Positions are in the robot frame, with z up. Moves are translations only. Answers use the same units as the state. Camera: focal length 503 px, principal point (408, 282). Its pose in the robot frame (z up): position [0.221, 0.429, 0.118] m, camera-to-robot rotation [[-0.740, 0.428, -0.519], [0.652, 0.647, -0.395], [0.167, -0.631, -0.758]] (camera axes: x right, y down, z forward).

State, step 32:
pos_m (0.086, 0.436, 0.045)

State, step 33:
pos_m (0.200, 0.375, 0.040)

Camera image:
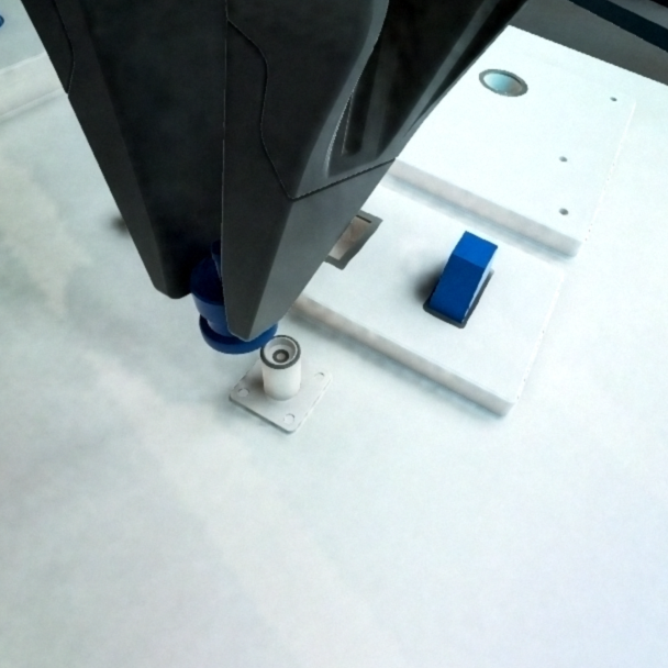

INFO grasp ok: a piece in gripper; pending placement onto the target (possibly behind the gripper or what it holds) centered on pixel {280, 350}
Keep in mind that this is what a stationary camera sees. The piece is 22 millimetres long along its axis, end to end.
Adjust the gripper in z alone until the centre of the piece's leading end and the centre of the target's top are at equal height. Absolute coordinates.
(0.200, 0.375, 0.032)
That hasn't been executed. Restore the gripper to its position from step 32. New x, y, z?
(0.086, 0.436, 0.045)
